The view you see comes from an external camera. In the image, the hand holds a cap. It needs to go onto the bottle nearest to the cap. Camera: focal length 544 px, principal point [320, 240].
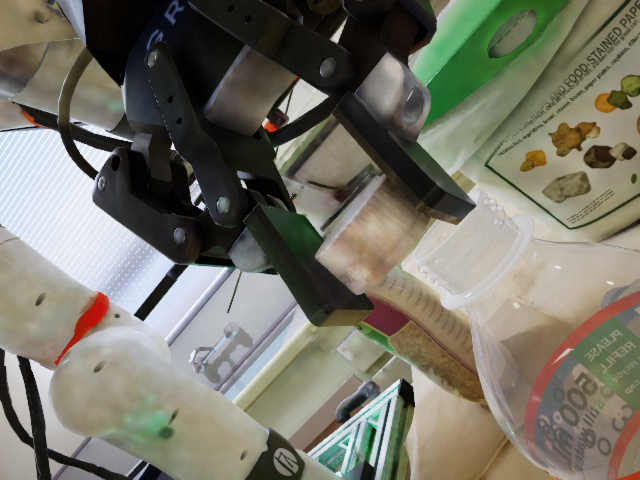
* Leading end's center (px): [394, 250]
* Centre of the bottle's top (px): [444, 226]
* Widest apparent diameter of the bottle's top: 99 px
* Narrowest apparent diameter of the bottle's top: 22 px
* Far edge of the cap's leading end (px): [388, 241]
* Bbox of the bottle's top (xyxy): [411, 189, 479, 262]
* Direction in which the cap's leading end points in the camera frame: [0.76, 0.64, 0.07]
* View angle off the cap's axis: 79°
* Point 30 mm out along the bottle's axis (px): [357, 150]
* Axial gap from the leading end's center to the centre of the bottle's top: 6 mm
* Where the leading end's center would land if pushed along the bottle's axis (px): [412, 265]
